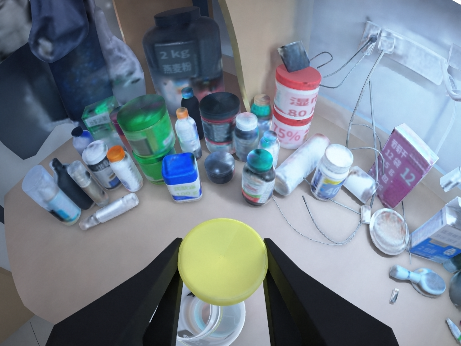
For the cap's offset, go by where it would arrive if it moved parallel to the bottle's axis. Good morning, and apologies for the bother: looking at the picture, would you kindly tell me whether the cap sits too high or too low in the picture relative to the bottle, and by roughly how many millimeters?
Too high, by 22.2 mm
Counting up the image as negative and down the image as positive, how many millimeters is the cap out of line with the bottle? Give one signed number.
-22.2 mm
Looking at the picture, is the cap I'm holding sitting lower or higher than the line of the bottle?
higher
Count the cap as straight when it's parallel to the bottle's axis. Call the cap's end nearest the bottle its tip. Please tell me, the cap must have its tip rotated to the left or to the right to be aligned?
To the right.
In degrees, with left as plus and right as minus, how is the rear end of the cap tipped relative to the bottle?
-5°
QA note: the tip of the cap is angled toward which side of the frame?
Left
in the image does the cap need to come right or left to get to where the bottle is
left
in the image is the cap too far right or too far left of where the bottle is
too far right
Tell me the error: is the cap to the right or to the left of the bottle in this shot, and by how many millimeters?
To the right, 23.7 millimeters
